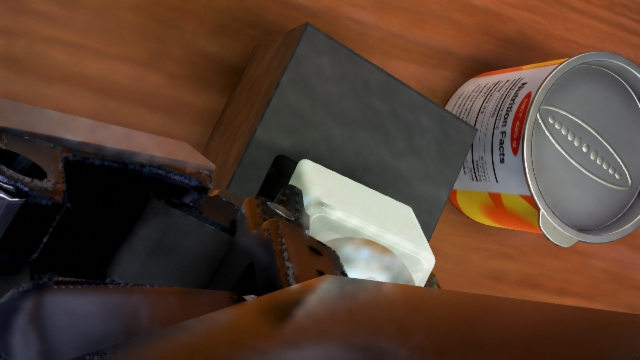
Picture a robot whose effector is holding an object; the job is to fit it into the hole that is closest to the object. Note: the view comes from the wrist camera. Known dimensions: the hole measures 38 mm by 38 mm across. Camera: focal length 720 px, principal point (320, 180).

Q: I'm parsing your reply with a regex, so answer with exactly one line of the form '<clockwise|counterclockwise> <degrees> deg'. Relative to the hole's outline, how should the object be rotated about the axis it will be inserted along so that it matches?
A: clockwise 2.9 deg
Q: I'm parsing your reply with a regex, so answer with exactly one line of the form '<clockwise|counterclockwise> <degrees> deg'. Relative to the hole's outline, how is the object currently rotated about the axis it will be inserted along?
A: counterclockwise 2.9 deg
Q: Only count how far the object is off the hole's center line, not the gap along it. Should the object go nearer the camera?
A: Yes
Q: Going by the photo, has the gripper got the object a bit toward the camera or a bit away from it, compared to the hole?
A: A bit away from the camera, 4 mm.
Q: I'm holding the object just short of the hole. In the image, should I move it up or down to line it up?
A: down
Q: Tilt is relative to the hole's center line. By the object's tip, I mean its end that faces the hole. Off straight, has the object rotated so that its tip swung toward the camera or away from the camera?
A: Away from the camera
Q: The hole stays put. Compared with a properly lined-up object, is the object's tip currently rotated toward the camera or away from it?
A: The tip is rotated 18.7° away from the camera.
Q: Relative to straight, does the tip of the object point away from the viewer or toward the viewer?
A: away
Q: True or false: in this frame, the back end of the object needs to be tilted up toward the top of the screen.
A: True
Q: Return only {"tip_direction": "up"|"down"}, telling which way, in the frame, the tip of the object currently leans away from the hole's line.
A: {"tip_direction": "up"}
